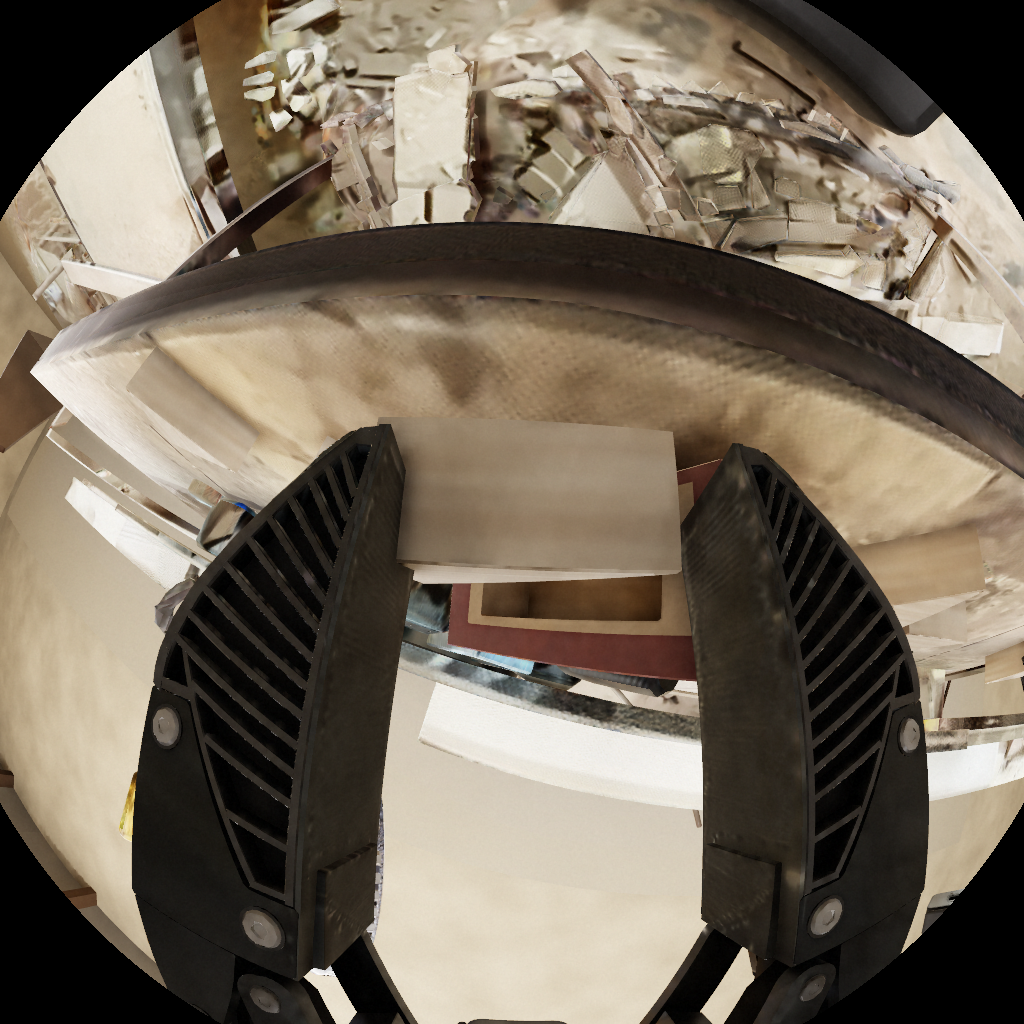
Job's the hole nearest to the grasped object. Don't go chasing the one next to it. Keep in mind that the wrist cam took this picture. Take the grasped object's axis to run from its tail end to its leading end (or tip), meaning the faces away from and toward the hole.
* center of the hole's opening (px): [553, 572]
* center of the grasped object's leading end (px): [519, 525]
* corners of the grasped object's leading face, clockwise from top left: [430, 498], [672, 431], [681, 573], [423, 583]
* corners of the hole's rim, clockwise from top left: [487, 541], [661, 502], [661, 620], [480, 615]
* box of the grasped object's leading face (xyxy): [423, 431, 681, 583]
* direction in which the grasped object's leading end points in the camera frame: [0.70, 0.21, 0.69]
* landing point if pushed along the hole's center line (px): [605, 547]
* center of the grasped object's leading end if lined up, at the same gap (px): [469, 556]
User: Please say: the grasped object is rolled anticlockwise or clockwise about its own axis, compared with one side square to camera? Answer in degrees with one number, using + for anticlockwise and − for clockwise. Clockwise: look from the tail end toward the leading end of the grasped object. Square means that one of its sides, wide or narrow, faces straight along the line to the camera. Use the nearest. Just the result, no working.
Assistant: 17
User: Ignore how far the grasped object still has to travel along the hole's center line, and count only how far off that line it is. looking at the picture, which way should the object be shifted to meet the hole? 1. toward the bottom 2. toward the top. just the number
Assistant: 1
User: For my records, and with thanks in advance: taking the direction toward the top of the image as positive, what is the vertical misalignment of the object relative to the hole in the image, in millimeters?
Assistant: +9.4 mm
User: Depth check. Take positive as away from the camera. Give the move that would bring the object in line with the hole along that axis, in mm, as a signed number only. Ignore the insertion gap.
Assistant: +18.1
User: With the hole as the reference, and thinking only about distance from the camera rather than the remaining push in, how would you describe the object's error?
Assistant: Closer to the camera than the target
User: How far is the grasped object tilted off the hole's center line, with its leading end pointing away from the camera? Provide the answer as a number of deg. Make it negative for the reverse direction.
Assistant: 9
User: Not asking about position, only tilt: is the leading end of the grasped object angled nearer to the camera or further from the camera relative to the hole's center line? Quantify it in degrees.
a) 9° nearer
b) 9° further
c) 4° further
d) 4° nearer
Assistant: b
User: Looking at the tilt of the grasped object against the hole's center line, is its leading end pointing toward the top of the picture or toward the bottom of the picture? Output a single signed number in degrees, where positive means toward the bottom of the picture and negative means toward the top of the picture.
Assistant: 0
